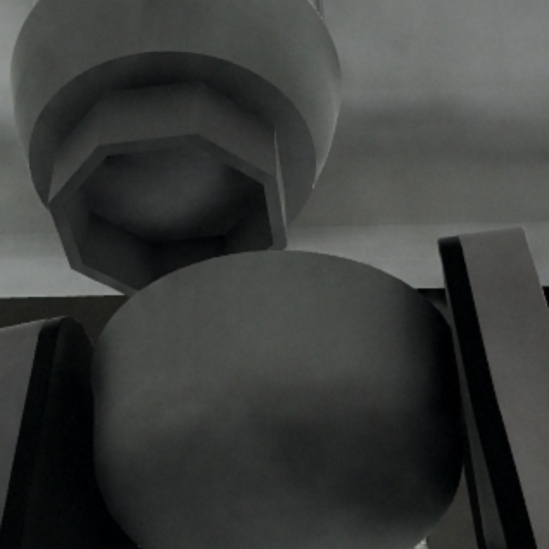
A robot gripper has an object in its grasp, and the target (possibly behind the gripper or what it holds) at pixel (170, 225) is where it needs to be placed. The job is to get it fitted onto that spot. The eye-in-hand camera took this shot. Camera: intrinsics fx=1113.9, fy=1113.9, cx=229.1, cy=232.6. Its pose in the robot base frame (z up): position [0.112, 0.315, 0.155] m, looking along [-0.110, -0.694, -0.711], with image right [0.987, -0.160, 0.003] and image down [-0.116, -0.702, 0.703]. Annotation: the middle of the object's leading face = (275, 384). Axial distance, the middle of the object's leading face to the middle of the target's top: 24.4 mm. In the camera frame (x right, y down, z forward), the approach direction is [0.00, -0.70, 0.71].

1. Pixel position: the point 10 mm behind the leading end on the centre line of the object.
(278, 484)

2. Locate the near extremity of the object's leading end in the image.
(283, 249)

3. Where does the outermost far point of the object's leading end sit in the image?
(268, 491)

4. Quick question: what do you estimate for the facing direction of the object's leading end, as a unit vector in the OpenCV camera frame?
[0.01, -0.67, 0.74]

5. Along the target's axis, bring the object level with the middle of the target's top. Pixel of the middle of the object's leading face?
(267, 189)

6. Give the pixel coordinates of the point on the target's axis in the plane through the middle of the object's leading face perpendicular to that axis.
(160, 420)

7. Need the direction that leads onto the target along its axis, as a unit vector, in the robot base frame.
[0.00, 0.00, -1.00]

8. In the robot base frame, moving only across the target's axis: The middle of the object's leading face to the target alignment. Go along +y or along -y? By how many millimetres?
3.4 mm -y

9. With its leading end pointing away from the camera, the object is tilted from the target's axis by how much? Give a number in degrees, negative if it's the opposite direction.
2.2

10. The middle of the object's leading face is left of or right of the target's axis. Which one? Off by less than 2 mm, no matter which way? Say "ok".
right

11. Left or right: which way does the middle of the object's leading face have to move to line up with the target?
left

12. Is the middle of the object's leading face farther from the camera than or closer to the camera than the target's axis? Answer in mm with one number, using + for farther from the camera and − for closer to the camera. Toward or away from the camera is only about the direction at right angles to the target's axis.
-5.2

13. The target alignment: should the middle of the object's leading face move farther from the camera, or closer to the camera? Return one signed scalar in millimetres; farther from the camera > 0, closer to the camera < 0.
5.2

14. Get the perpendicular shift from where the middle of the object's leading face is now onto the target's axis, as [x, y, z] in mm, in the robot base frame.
[-10.6, -3.4, 0.0]
